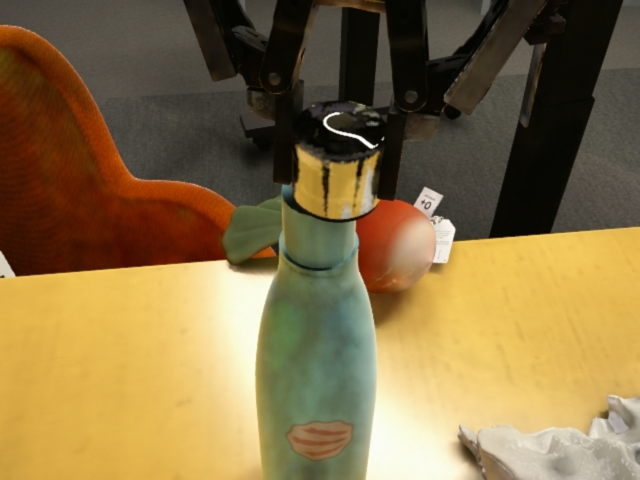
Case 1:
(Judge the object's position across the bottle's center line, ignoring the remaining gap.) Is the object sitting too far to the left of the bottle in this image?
No
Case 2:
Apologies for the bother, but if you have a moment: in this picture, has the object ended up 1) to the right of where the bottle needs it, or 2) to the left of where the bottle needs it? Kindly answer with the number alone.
1
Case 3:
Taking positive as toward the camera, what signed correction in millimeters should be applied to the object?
-4.2 mm
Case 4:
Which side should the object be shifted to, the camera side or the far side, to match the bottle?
The far side, 4.2 mm.
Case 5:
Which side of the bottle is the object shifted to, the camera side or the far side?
The camera side, 4.2 mm.
